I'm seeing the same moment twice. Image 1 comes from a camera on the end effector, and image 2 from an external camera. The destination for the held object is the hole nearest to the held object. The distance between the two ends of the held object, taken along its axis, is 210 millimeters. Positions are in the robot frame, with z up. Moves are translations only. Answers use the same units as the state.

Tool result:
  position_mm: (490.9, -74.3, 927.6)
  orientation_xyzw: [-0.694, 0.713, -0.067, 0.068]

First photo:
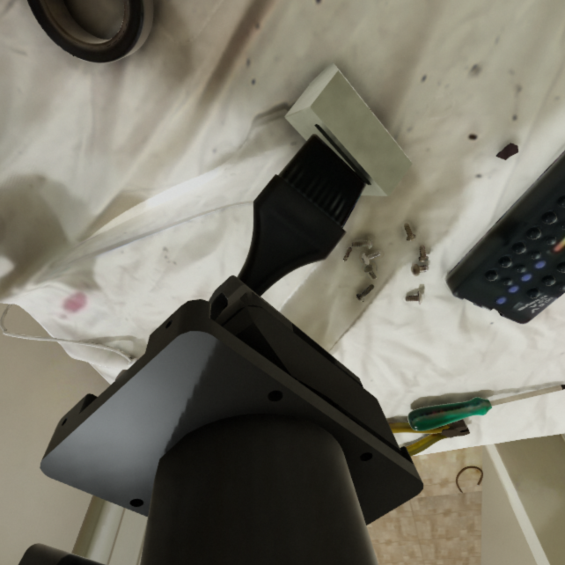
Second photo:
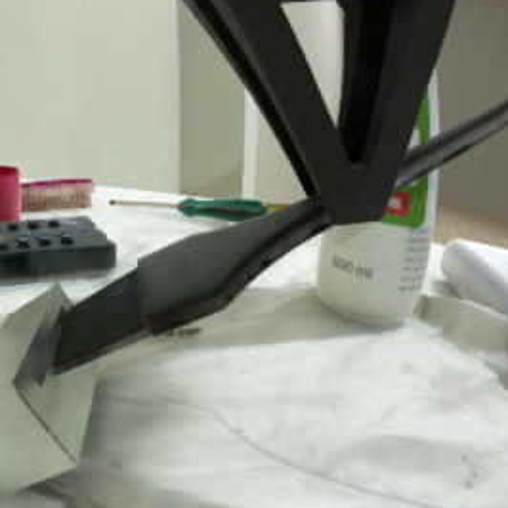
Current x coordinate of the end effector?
490.9 mm
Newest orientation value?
[-0.694, 0.713, -0.067, 0.068]
